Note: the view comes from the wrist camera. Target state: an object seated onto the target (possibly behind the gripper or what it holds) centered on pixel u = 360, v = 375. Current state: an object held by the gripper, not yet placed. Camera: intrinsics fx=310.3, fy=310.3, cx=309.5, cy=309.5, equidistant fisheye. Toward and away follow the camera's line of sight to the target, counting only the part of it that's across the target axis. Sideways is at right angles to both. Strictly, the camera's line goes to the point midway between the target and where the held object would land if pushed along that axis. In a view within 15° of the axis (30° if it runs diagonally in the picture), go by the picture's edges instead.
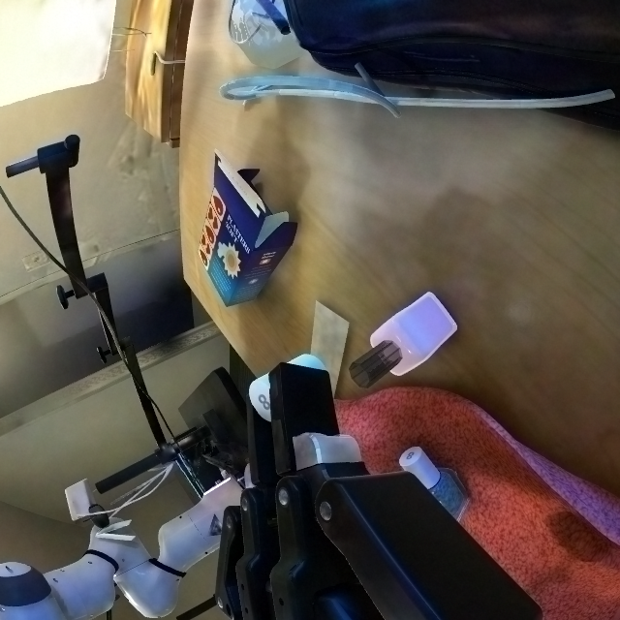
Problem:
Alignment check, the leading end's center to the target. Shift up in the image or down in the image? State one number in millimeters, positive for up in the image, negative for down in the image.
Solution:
-12.6
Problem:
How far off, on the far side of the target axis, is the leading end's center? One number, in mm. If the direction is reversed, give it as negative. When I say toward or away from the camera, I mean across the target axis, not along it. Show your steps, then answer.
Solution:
Leading end at (311, 373), target at (360, 375)
Gap along the axis ≈ 18.5 mm
Pushed straight on, it lands at (341, 354)
Its miss has a component of 2.9 px away from the camera
Scale that way ≈ 1.32 px/mm
Offset = 2.9 / 1.32 = 2.2 mm
Answer: 2.2
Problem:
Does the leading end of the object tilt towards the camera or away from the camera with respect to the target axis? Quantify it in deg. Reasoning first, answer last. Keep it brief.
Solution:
If it were straight, the object would be seen about 61° from end-on
It's seen about 46° from end-on
Its back end leans 61 - 46 = 15° towards the camera, so its leading end points away from the camera
Answer: Away, 15°
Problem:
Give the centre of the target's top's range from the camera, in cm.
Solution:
13.8 cm
